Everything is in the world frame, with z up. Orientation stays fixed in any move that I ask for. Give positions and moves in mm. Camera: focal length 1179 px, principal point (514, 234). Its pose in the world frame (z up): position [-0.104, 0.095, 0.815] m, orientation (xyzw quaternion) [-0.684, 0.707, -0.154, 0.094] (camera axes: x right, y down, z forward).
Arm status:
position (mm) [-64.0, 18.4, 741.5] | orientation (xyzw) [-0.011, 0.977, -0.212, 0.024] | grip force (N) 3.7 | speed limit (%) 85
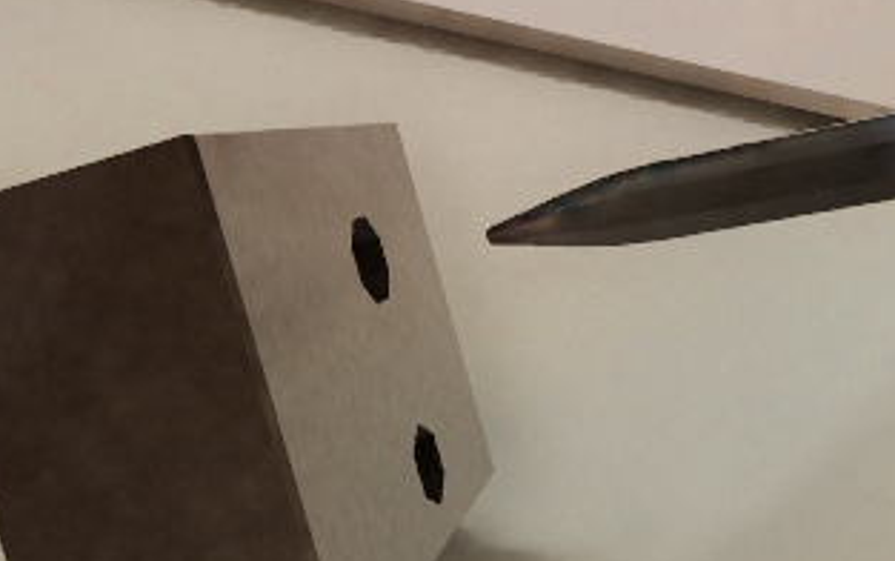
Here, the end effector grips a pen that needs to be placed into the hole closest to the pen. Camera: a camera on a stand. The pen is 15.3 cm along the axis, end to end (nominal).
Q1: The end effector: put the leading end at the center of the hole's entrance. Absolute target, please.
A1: [-65.7, 29.9, 740.0]
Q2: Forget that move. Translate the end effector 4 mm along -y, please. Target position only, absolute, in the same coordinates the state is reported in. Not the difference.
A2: [-64.0, 14.4, 741.5]
